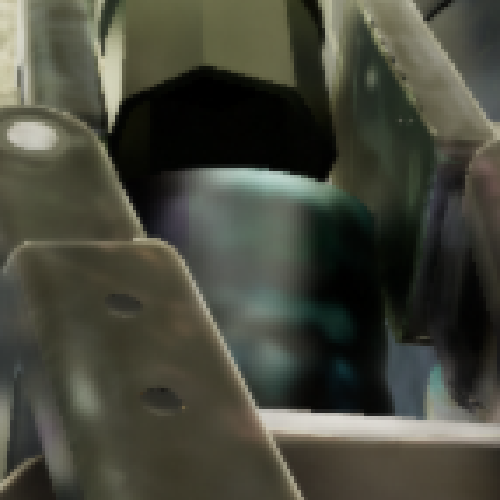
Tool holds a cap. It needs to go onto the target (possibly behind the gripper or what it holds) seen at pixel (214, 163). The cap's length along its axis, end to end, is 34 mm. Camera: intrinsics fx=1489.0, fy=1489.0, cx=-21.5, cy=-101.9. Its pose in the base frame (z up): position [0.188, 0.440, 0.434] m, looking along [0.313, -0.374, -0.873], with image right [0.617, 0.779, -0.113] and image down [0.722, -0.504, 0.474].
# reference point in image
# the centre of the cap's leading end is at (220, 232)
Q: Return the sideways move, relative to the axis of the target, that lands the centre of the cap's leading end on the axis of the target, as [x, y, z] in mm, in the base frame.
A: [-0.5, -0.1, 0.0]
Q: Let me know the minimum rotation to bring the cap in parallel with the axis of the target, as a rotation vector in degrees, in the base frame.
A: [-14, -23, 0]
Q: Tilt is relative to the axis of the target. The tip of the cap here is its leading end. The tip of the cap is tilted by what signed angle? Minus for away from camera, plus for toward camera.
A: +27°
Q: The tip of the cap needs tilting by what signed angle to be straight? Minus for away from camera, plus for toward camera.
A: -27°
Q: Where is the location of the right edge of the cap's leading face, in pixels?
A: (376, 230)
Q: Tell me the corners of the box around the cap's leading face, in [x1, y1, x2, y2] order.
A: [69, 167, 375, 286]
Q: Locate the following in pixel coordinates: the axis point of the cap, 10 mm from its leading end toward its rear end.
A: (224, 328)
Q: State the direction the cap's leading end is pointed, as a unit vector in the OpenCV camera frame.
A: [0.05, -0.82, 0.57]
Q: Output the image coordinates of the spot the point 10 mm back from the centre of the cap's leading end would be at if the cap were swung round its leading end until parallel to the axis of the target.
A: (223, 301)
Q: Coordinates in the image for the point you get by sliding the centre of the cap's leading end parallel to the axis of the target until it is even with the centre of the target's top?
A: (218, 166)
